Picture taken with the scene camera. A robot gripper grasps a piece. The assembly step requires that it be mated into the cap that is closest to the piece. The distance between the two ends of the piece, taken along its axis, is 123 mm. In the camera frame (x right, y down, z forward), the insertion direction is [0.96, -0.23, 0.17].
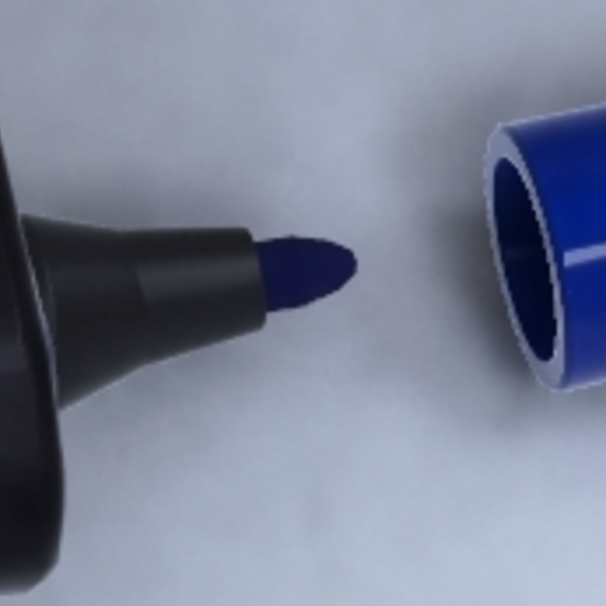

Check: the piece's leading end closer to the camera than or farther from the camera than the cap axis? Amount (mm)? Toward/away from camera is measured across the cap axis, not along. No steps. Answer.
0.9 mm closer
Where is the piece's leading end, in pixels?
(357, 261)
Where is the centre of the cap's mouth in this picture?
(524, 260)
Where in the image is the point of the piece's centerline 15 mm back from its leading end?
(130, 298)
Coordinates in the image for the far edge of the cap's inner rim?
(502, 264)
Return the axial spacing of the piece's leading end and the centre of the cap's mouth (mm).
11.0
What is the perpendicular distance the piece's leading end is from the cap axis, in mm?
2.4
